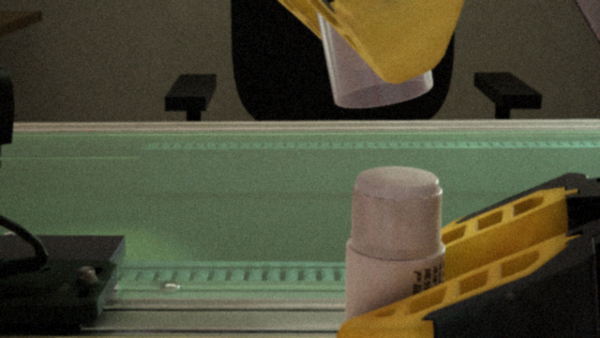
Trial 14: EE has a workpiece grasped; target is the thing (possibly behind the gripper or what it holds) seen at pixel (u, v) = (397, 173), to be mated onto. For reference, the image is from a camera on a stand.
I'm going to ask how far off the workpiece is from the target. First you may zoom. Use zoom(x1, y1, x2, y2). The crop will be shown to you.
zoom(280, 50, 450, 220)
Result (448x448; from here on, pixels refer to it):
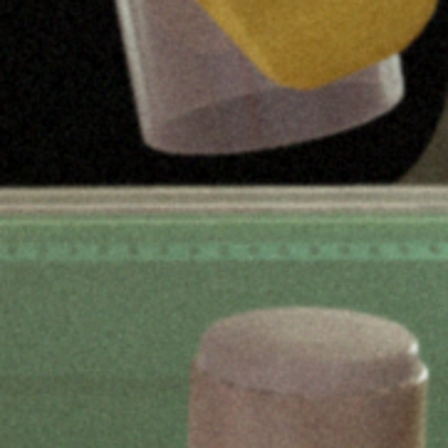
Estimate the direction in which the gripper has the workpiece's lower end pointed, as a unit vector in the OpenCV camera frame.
[0.19, 0.94, 0.28]
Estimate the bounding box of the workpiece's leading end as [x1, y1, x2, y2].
[143, 80, 404, 155]
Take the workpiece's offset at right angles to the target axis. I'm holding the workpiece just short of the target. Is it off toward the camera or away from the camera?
It's off away from the camera.
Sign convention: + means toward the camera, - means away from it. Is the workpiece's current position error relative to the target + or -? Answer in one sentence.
The error is -.
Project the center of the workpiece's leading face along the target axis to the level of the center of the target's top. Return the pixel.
(269, 304)
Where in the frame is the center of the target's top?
(308, 326)
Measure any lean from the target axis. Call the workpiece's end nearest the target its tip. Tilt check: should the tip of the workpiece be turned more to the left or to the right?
left
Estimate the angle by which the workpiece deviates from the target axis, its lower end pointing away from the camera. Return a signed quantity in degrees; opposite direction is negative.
4
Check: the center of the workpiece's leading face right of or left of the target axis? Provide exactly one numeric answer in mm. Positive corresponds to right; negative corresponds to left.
-4
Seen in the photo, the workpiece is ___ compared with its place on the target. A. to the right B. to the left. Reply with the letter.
B
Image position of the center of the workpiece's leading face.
(272, 116)
